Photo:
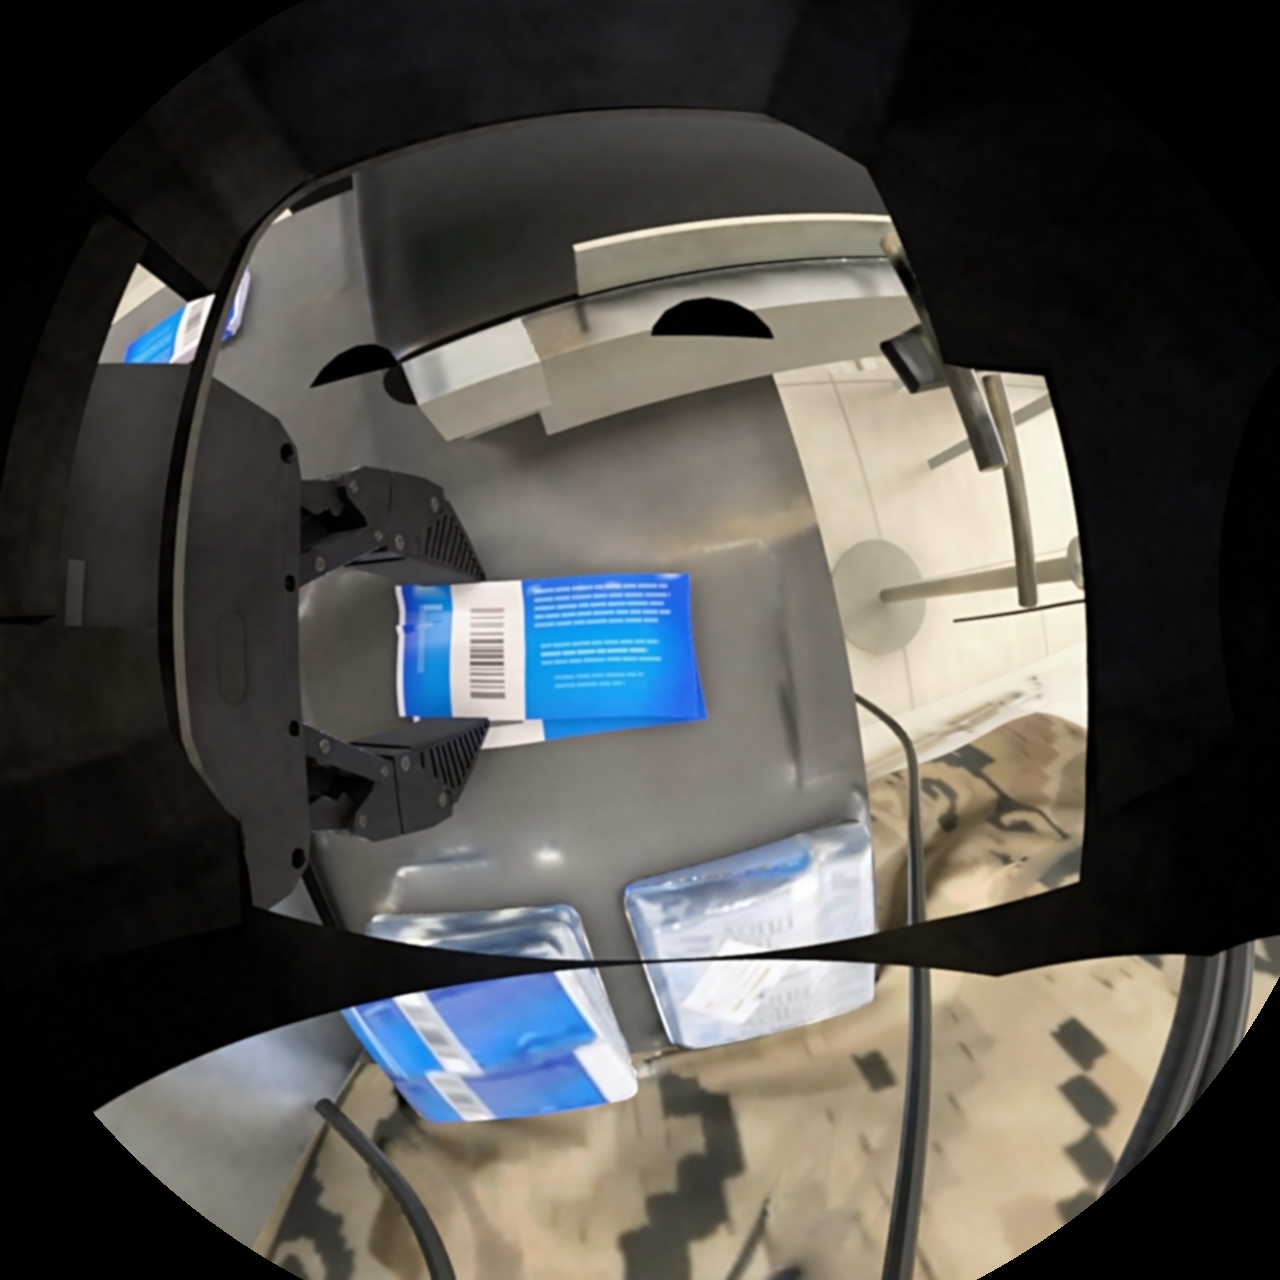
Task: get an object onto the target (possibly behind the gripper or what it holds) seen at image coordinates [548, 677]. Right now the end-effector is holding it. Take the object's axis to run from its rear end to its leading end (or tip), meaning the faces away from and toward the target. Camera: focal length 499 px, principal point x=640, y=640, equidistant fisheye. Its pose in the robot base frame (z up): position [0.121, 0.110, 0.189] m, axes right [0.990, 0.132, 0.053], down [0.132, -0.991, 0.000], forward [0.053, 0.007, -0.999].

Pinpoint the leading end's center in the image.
x=535, y=658
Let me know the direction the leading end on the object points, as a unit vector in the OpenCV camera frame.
[0.03, 0.00, 1.00]
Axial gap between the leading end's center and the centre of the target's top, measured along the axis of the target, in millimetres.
Hard to tell from nearly end-on: roughly 0 to 18 mm. A look from the side would settle it.
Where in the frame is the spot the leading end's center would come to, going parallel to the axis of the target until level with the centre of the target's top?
x=537, y=657
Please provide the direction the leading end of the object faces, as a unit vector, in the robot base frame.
[0.08, 0.01, -1.00]
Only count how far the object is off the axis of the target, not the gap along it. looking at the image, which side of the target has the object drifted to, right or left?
left
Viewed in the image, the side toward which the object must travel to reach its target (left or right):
Right
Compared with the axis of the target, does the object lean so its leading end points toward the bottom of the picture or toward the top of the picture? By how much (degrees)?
0°
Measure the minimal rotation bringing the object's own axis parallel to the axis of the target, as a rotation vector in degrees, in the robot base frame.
[0, 5, 0]
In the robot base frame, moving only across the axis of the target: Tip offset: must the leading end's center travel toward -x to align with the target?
no
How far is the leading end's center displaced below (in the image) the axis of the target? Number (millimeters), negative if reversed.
-8.1
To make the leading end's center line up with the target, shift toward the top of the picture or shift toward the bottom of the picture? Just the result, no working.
down
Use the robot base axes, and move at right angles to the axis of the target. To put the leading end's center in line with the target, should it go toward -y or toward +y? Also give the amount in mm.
-y, 7.4 mm
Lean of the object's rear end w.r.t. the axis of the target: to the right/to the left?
left
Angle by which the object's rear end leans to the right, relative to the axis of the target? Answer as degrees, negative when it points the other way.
-5
